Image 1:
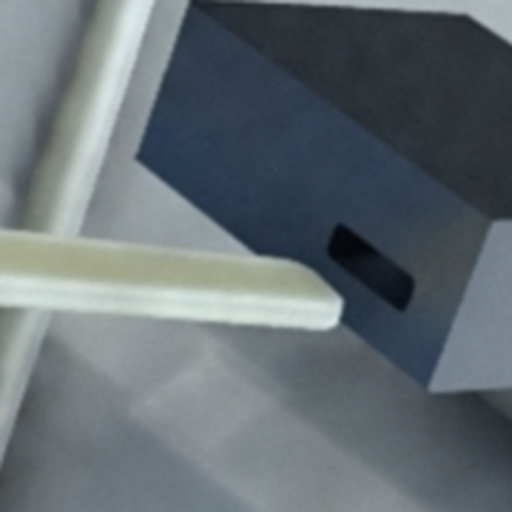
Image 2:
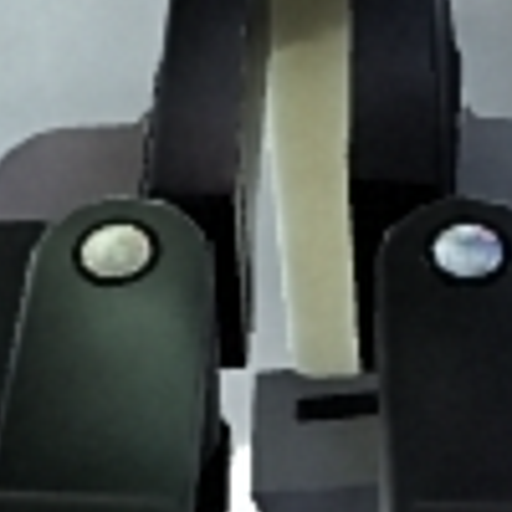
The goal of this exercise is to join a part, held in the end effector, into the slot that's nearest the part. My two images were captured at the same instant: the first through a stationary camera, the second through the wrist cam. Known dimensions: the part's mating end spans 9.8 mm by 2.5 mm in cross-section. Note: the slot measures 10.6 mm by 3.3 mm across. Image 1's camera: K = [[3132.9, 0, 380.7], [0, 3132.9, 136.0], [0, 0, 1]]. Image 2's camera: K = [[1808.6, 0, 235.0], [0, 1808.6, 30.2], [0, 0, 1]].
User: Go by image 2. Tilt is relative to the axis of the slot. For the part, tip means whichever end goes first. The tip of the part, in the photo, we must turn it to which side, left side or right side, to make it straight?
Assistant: right
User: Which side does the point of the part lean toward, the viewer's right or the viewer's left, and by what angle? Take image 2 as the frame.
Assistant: The viewer's left, 11°
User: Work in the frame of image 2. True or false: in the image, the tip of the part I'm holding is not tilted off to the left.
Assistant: False
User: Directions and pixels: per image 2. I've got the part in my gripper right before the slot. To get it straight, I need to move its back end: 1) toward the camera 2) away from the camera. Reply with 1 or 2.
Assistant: 2
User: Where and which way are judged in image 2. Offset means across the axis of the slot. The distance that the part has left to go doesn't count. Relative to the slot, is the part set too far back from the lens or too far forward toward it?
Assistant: Too far back from the lens, 2.4 mm.
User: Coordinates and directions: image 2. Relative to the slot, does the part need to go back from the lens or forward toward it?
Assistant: Forward toward the lens, 2.4 mm.
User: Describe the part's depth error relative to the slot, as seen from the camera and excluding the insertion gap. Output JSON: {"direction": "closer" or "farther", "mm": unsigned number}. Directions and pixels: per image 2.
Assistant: {"direction": "farther", "mm": 2.4}
